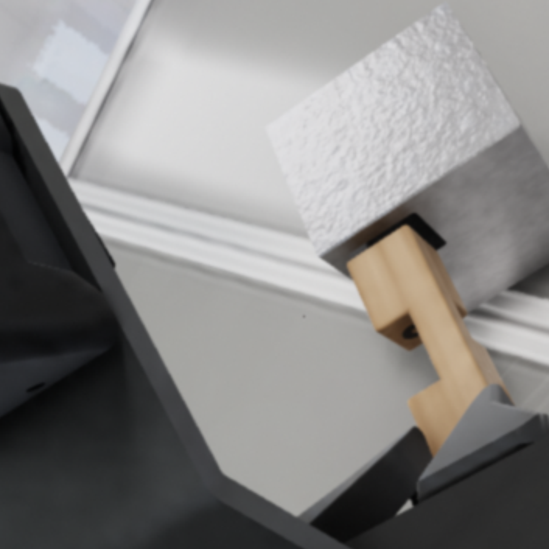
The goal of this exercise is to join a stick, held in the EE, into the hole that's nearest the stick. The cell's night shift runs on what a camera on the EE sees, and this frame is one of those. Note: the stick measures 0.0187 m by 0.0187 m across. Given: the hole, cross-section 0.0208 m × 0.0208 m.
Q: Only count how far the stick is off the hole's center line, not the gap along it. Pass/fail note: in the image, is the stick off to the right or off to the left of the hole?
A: Off to the left
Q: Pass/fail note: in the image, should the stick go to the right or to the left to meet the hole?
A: To the right
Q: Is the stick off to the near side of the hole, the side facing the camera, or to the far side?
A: near
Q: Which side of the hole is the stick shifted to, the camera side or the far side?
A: The camera side, 4.0 mm.
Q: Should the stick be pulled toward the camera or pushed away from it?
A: pushed
